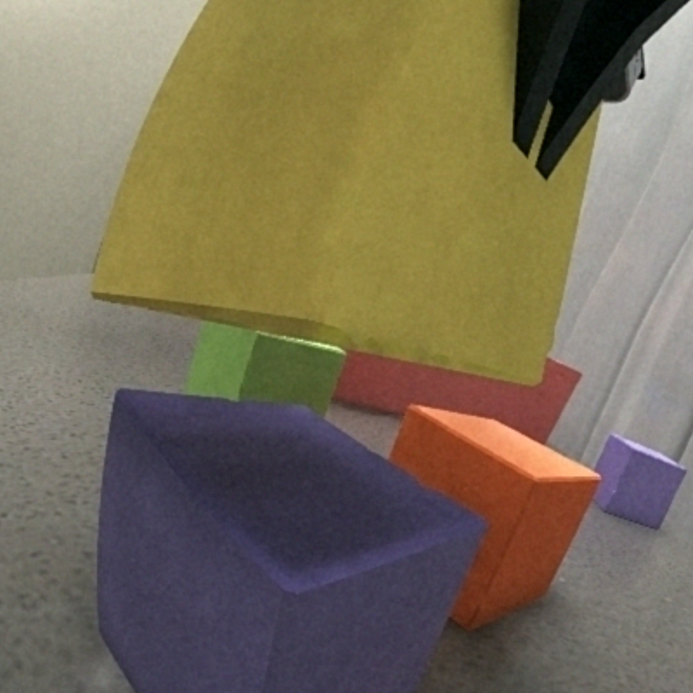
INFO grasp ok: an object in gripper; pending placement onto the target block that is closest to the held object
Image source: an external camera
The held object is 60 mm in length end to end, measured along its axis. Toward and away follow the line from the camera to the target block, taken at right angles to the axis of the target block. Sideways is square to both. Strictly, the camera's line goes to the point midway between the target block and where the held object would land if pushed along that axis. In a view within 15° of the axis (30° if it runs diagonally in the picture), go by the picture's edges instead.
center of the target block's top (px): (298, 459)
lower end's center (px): (313, 340)
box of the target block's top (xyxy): [113, 384, 493, 591]
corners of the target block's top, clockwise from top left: (113, 384), (305, 403), (493, 521), (291, 591)
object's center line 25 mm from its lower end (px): (354, 184)
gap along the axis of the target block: 20 mm
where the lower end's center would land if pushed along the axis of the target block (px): (273, 462)
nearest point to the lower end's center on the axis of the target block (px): (337, 345)

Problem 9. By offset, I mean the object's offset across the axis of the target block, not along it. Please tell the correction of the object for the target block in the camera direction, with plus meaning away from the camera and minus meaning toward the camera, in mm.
+5 mm

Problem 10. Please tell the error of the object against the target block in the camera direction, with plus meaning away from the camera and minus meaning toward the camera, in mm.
-5 mm

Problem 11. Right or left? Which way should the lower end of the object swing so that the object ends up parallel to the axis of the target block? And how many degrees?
left, 9°

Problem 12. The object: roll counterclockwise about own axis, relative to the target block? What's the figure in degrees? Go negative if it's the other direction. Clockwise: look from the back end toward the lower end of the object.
1

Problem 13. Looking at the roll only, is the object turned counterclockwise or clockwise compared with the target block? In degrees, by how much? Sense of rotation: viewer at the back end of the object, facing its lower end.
counterclockwise, 1°

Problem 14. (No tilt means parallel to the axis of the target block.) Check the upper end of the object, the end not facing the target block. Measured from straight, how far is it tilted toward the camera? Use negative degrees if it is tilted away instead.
-8°

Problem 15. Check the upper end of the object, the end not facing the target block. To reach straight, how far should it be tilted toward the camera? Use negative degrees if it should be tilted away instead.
8°

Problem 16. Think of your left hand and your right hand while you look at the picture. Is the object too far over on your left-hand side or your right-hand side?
It's too far over on the left-hand side.
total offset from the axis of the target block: 6 mm
